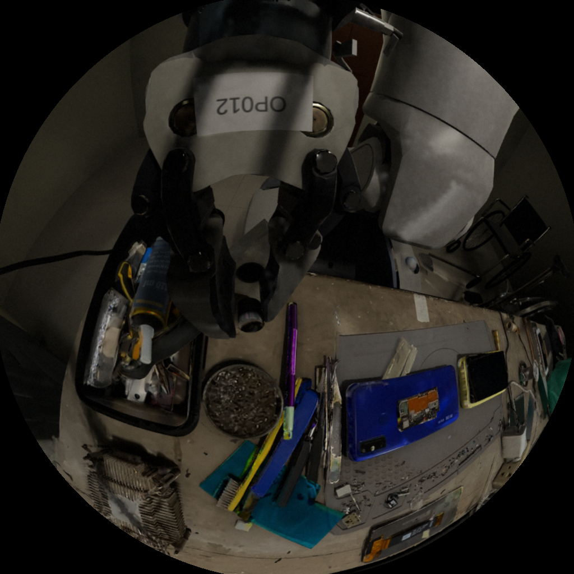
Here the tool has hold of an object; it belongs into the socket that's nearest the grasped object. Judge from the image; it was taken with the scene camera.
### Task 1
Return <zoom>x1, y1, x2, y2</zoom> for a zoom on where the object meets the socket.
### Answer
<zoom>200, 250, 300, 350</zoom>
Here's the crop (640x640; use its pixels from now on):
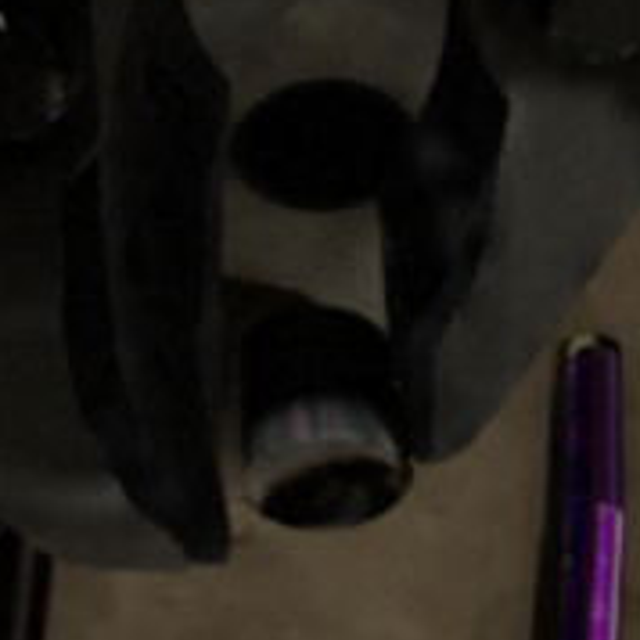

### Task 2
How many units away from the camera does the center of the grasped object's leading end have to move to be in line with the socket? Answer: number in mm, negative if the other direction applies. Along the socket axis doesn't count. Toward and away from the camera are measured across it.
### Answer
+3.8

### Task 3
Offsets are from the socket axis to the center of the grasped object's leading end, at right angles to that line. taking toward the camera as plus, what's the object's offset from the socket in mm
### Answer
+3.8 mm

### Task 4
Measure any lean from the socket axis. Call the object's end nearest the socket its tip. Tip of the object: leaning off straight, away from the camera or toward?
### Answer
Away

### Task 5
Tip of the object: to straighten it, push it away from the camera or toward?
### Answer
Toward

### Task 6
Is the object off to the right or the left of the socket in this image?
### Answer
The left

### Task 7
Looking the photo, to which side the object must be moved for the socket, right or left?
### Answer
Right
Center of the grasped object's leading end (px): (312, 354)
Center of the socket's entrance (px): (325, 148)
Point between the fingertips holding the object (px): (324, 448)
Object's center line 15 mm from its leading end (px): (325, 479)
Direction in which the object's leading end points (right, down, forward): [-0.21, -0.64, 0.74]
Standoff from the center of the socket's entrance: 33.8 mm
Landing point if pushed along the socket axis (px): (293, 125)
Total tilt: 3.6°
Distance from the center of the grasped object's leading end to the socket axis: 5.1 mm
